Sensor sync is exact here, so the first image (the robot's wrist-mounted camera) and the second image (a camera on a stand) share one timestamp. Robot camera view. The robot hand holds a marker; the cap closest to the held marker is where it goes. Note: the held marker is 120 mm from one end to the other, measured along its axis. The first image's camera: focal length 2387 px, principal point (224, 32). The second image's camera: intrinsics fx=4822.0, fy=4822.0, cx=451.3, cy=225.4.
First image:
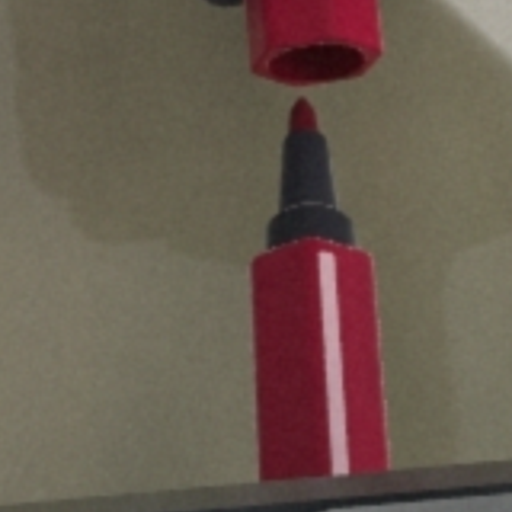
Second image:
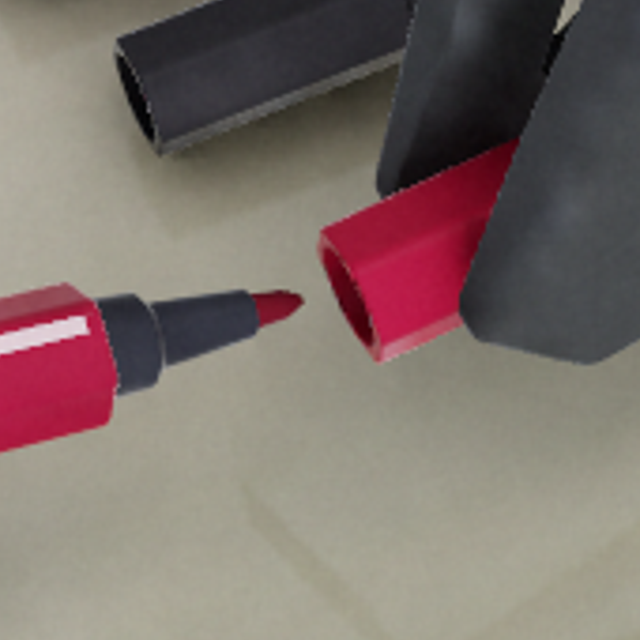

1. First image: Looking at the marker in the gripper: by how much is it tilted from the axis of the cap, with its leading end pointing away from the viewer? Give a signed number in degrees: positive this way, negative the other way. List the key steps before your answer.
If it were straight, the marker would be seen about 69° from end-on
It's seen about 53° from end-on
Its rear end leans 69 - 53 = 16° toward the viewer, so its leading end points away from the viewer
So: 16
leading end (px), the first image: (301, 97)
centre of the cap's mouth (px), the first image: (316, 63)
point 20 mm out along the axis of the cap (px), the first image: (336, 288)
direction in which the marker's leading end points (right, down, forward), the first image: [-0.03, -0.79, 0.62]
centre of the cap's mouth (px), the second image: (348, 297)
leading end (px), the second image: (303, 298)
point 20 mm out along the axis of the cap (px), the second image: (107, 408)
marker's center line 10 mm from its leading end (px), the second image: (182, 329)
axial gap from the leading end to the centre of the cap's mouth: 3.0 mm
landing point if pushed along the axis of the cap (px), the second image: (339, 282)
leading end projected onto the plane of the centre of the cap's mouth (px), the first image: (298, 64)
